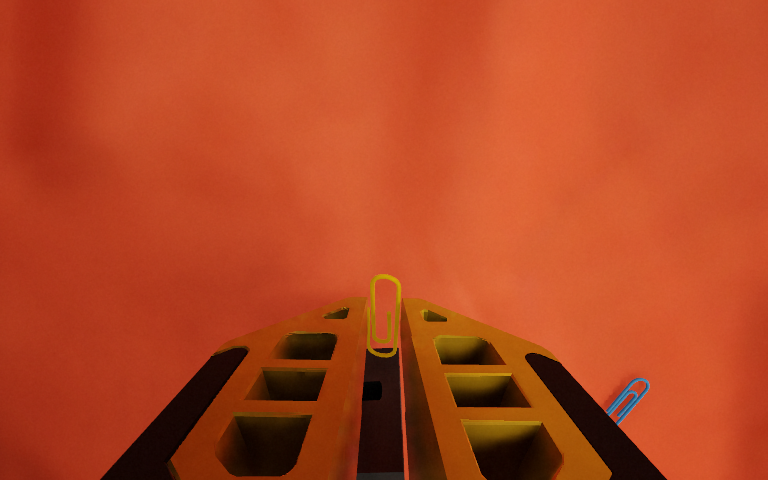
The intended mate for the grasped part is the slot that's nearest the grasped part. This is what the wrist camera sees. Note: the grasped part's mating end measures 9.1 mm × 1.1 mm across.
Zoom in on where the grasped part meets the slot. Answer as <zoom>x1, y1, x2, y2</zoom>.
<zoom>300, 290, 450, 440</zoom>
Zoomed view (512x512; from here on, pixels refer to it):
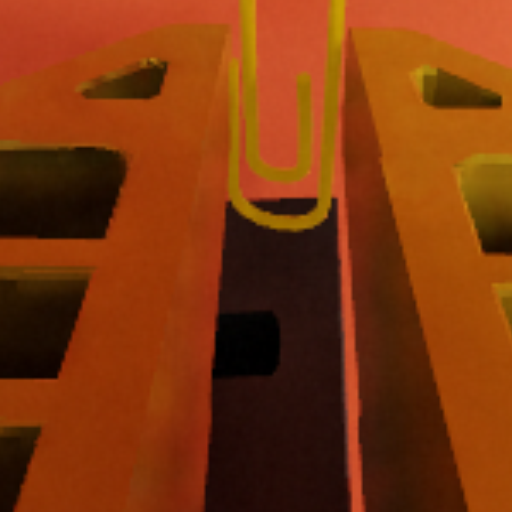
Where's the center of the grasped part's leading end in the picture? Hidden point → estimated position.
(278, 226)
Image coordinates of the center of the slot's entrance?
(205, 345)
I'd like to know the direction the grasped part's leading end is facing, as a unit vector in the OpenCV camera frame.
[-0.01, 0.76, 0.65]
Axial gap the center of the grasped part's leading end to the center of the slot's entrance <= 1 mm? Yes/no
No
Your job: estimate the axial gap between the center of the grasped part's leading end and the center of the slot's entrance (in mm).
16 mm
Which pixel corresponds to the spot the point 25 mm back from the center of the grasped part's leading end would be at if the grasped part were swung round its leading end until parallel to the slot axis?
(259, 37)
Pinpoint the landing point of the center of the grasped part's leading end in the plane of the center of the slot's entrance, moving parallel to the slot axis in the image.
(288, 319)
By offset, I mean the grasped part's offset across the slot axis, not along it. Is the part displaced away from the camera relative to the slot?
Yes
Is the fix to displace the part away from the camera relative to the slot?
No
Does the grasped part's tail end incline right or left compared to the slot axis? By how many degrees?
Right, 3°
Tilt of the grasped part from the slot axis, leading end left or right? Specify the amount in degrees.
Left, 3°
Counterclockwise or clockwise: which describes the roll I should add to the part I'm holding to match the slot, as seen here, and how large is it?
Counterclockwise, 10°.
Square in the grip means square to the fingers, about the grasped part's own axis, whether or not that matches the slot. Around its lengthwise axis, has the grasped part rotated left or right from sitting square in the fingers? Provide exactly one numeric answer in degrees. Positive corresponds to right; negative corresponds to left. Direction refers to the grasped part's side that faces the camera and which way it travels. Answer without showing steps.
-10
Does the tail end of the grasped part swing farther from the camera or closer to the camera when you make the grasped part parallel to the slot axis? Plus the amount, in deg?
Farther, 1°
